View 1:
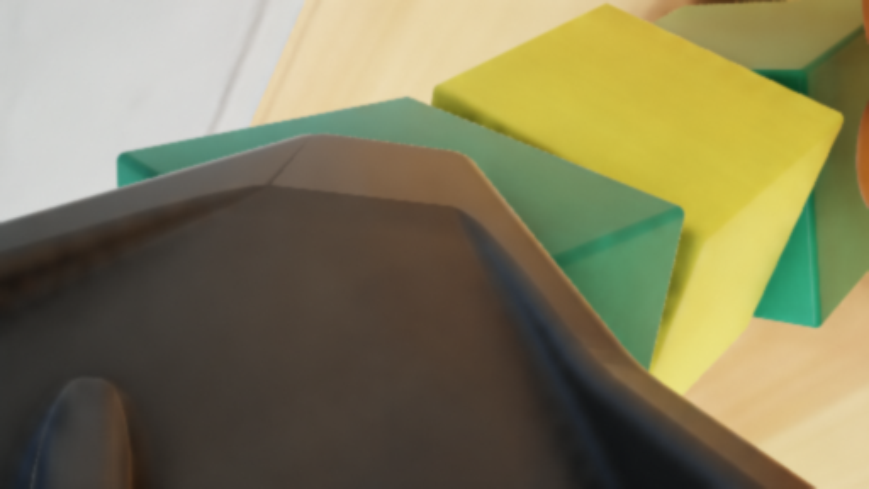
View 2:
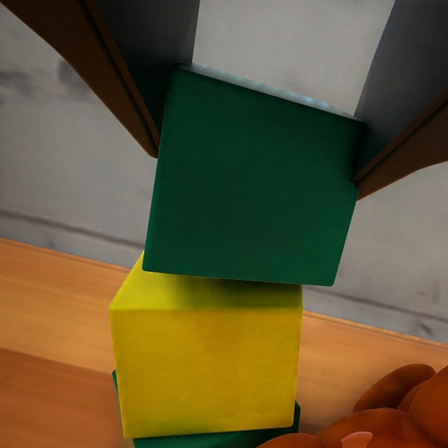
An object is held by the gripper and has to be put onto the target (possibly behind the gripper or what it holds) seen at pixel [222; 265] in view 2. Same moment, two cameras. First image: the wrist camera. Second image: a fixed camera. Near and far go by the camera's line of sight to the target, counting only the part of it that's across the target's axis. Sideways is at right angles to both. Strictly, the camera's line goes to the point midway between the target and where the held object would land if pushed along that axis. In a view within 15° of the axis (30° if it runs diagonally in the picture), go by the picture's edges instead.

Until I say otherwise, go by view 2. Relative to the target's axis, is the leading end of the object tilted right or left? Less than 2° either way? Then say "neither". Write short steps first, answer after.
Leading end at (237, 246)
20 mm back along its center line: (259, 141)
If it were straight, that would be at (239, 140)
The difference has a component of 20.4 px right
At about 6.35 px/mm, that's 20.4 / 6.35 = 3.2 mm
Its back end leans asin(3.2 / 20) = 9° that way, so its leading end points left
Answer: Left
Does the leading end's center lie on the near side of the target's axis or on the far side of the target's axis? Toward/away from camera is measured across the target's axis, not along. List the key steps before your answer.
View 2: leading end at (237, 246), target at (222, 265)
View 1: leading end at (510, 299), target at (523, 284)
Let g be the gap along the axis, d the offset away from view 2's camera, and s the offset to the right in view 2
s ≈ 2.5 mm
In view 2 it looks 3.5 mm out along the axis: 0.87 g + 0.49 d - 0.01 s = 3.5
In view 1 it looks 0.3 mm across the axis (down is positive): -0.82 d - 0.57 s = 0.3
Solving: g = 5.2 mm, d = -2.1 mm
Answer: Near side
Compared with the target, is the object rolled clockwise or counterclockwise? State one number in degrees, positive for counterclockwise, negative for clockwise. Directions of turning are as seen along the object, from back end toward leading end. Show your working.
Across its leading end, its midline runs from (146, 236) to (313, 255)
Matched to the target, that would run from (149, 230) to (315, 260)
So it's rolled about 11° counterclockwise
Answer: 11
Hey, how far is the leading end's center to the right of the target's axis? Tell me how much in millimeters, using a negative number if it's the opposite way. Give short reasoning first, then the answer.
Leading end at (237, 246), target at (222, 265)
Gap along the axis ≈ 5.3 mm
Pushed straight on, it lands at (237, 271)
Its miss has a component of 14.6 px right
Scale that way ≈ 5.74 px/mm
Offset = 14.6 / 5.74 = 2.5 mm
Answer: 2.5
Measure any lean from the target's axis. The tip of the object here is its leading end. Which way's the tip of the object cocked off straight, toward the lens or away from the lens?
Toward
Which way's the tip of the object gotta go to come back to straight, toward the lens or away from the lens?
Away
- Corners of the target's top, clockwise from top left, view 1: (429, 81), (705, 238), (611, 474), (394, 317)
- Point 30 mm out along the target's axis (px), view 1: (282, 464)
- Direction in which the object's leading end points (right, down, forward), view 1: [0.70, -0.24, 0.67]
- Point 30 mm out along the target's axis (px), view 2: (223, 106)
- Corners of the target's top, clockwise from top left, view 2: (154, 229), (302, 238), (304, 309), (104, 307)
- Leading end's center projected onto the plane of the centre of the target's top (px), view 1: (545, 272)
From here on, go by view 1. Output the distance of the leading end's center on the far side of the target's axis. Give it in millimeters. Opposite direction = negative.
-3.3
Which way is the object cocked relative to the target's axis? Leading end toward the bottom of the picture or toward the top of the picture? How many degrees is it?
Down, 10°
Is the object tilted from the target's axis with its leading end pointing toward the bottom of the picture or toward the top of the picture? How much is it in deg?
Down, 10°
